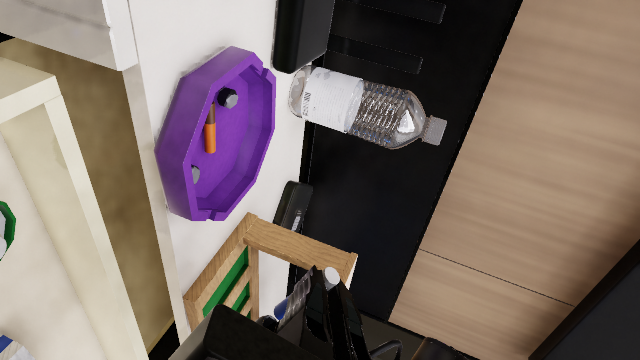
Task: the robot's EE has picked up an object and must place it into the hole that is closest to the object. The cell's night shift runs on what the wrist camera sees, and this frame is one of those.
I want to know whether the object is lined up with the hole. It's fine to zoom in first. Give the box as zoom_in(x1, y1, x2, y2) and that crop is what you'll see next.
zoom_in(230, 260, 330, 360)
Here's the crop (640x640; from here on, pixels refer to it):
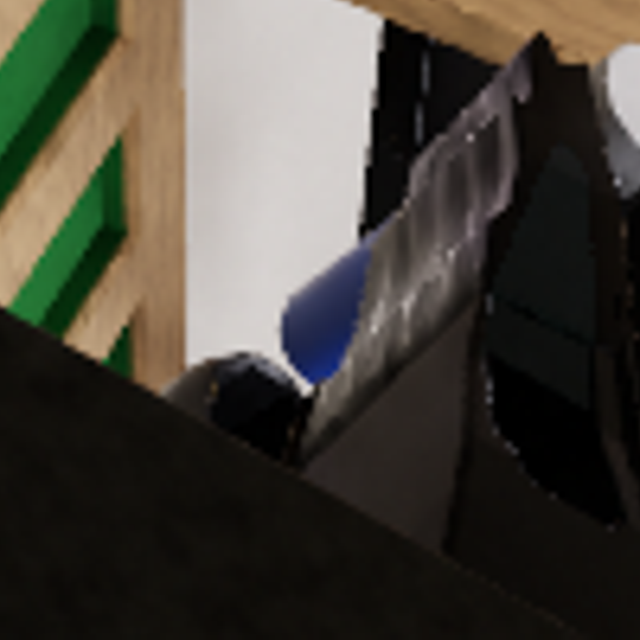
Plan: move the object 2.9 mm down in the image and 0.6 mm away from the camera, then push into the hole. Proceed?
Not yet. Swing the object's back end 9 degrees away from the camera, pivoting on its leading end. Then make that move, and push it straight in.
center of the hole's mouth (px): x=263, y=423
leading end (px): x=319, y=341
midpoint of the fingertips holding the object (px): x=595, y=60
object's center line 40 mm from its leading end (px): x=621, y=122
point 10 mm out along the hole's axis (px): x=342, y=370
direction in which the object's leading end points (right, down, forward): [-0.60, 0.58, 0.56]
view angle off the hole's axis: 47 degrees
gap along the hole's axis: 10.0 mm
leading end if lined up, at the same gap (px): x=342, y=370
